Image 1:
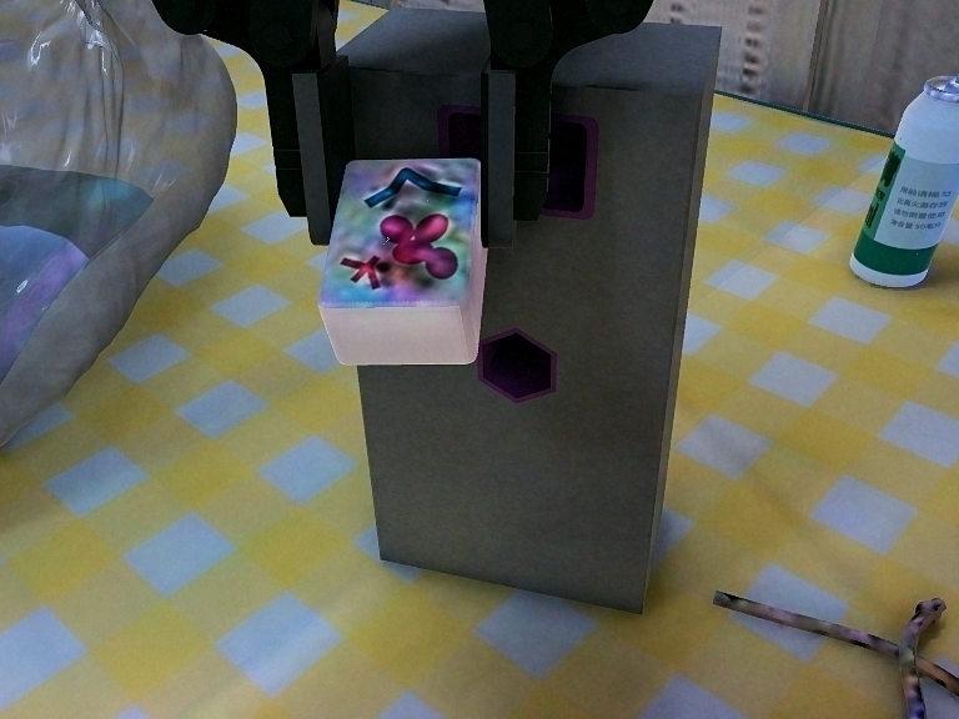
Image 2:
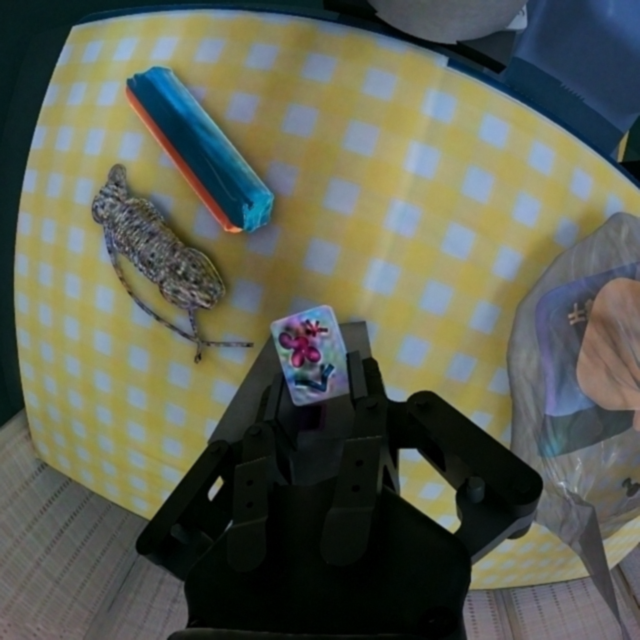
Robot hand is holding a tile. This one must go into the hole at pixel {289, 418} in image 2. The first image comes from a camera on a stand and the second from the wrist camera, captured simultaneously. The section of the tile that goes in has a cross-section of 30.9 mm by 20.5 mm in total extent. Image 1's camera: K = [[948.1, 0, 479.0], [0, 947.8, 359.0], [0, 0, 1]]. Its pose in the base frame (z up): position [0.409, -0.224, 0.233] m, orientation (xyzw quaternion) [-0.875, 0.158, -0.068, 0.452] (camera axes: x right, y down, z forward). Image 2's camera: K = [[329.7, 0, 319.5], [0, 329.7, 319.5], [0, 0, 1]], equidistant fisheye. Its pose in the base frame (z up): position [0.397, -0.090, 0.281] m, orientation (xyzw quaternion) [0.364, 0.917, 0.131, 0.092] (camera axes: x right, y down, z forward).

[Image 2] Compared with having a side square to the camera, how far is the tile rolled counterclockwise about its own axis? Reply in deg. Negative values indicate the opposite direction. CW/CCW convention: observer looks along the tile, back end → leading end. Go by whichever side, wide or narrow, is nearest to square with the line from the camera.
-9
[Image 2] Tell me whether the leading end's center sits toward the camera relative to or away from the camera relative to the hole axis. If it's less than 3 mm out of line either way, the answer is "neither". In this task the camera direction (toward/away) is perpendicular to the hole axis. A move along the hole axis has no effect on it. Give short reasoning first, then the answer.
Image 2: leading end at (327, 395), hole at (289, 418)
Image 1: leading end at (420, 190), hole at (516, 162)
Let g be the gap along the axis, d the offset away from image 2's camera, and s the offset to the right in image 2
s ≈ 20.5 mm
In image 2 it looks 7.2 mm out along the axis: 0.84 g + 0.55 d - 0.04 s = 7.2
In image 1 it looks -15.1 mm across the axis (right is positive): 0.66 d - 0.75 s = -15.1
Solving: g = 9.3 mm, d = 0.4 mm
Answer: neither
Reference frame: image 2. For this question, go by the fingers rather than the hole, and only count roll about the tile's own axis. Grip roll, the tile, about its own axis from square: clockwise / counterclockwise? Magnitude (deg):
Counterclockwise, 3°
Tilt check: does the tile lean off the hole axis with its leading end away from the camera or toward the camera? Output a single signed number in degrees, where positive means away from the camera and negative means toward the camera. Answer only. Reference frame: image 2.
-20
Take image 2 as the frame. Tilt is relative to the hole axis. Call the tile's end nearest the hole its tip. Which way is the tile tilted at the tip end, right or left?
Right
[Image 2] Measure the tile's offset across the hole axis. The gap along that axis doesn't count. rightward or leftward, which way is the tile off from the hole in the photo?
rightward
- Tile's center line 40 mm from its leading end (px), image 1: (396, 327)
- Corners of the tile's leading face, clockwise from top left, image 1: (345, 157), (482, 154), (490, 221), (363, 222)
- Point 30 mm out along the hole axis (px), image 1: (478, 222)
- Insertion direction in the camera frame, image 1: [0.28, -0.56, 0.78]
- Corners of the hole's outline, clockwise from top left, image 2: (264, 408), (322, 405), (318, 429), (255, 431)
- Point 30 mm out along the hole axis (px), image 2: (278, 365)
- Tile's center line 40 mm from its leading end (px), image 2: (304, 318)
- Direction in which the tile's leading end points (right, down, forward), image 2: [0.28, 0.96, -0.03]
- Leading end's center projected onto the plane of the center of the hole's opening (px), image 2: (329, 410)
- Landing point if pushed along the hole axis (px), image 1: (433, 173)
